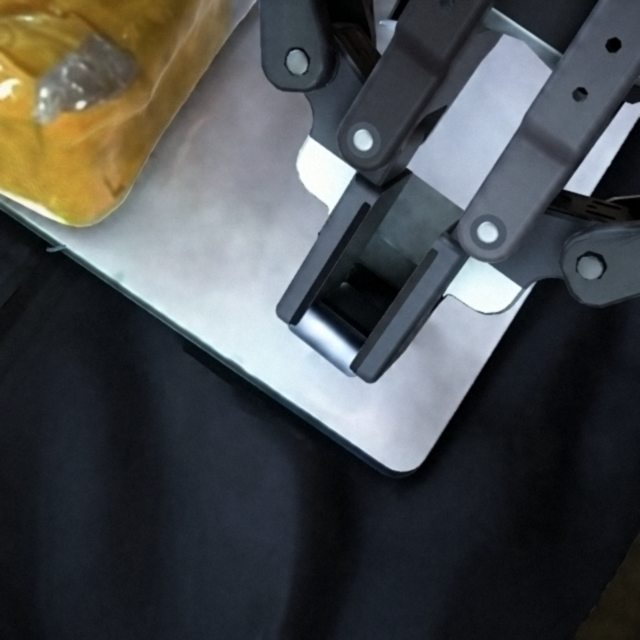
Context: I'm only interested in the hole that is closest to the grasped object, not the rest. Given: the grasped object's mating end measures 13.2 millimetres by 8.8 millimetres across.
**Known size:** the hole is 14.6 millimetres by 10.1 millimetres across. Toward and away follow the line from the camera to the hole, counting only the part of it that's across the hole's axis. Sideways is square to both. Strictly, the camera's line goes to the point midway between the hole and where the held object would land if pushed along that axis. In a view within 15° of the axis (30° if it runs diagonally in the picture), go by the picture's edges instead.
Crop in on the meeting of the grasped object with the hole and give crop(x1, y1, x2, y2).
crop(240, 230, 440, 430)
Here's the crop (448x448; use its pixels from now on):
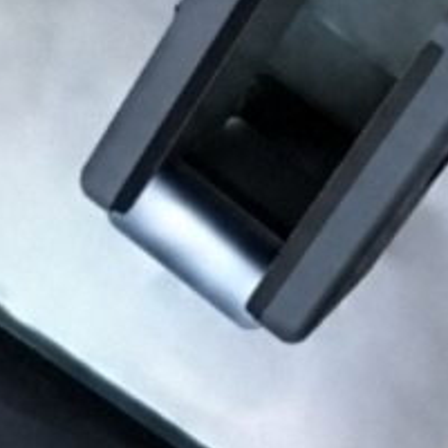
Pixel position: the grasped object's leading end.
(261, 178)
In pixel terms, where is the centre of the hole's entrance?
(299, 141)
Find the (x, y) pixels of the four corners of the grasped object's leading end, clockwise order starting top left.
(235, 110), (334, 187), (288, 246), (191, 170)
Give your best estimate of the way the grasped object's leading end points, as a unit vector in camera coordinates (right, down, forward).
[0.30, -0.27, 0.91]
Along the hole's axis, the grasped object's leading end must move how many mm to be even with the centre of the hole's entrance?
3.1 mm
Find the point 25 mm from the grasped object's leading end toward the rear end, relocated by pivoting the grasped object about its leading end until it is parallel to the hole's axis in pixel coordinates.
(141, 311)
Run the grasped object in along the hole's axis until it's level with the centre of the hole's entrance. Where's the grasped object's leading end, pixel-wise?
(275, 163)
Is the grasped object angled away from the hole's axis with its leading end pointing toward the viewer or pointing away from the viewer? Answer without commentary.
away
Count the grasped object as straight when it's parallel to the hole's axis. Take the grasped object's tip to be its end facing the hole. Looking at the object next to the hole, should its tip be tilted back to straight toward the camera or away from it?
Its tip should be tilted back toward the camera.
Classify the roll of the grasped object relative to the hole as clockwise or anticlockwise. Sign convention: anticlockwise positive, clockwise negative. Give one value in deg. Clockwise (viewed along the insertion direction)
-1.8
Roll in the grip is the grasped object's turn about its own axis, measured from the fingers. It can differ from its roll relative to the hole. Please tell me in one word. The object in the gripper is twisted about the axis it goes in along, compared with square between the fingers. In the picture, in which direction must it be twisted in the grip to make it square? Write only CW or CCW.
CCW
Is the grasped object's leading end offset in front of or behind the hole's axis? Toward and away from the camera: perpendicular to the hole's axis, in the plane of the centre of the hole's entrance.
behind
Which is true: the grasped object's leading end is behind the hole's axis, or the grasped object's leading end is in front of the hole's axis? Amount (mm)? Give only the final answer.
behind, 4.7 mm
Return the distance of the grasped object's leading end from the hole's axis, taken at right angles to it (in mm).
4.7 mm
